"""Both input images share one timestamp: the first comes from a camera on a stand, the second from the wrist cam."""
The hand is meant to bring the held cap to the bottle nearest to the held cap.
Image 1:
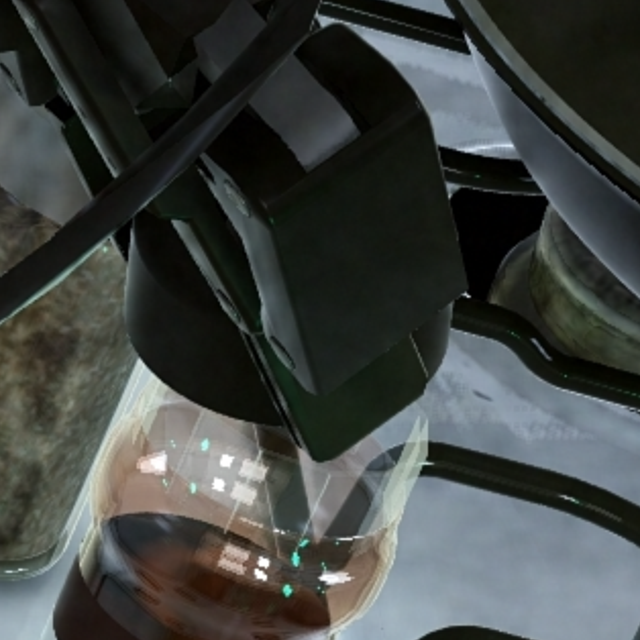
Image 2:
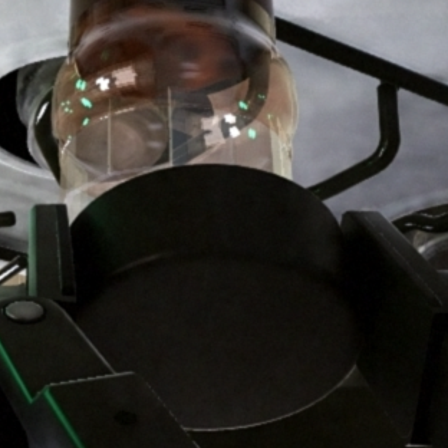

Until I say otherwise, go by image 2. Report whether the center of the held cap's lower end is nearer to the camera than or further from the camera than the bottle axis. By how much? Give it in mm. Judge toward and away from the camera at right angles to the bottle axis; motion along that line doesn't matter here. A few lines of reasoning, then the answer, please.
Image 2: leading end at (198, 263), bottle at (173, 217)
Image 1: leading end at (286, 321), bottle at (298, 392)
Let g be the gap along the axis, d the offset away from image 2's camera, and s the offset to the right in image 2
s ≈ 4.1 mm
In image 2 it looks 8.2 mm out along the axis: 0.91 g + 0.42 d - 0.01 s = 8.2
In image 1 it looks -6.1 mm across the axis (right is positive): 0.56 d - 0.83 s = -6.1
Solving: g = 11.3 mm, d = -4.8 mm
Answer: nearer, 4.8 mm
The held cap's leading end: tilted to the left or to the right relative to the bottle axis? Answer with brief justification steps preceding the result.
Leading end at (198, 263)
10 mm back along its center line: (204, 308)
If it were straight, that would be at (200, 317)
The difference has a component of 3.6 px to the right
At about 5.96 px/mm, that's 3.6 / 5.96 = 0.6 mm
Its tail end leans asin(0.6 / 10) = 3° that way, so its leading end points to the left
Answer: left
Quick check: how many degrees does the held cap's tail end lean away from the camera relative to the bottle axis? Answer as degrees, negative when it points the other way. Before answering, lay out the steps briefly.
If it were straight, the held cap would be seen about 68° from end-on
It's seen about 49° from end-on
Its tail end leans 68 - 49 = 19° nearer to the camera, so its leading end points further from the camera
Answer: -19
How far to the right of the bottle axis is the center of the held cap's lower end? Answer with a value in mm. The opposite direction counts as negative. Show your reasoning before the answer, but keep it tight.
Leading end at (198, 263), bottle at (173, 217)
Gap along the axis ≈ 11.3 mm
Pushed straight on, it lands at (196, 206)
Its miss has a component of 22.6 px to the right
Scale that way ≈ 5.46 px/mm
Offset = 22.6 / 5.46 = 4.1 mm
Answer: 4.1
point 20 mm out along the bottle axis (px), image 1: (345, 286)
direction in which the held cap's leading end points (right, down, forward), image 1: [-0.10, 0.75, 0.65]
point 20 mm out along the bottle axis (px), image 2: (176, 319)
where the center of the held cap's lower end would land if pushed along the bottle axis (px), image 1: (260, 380)
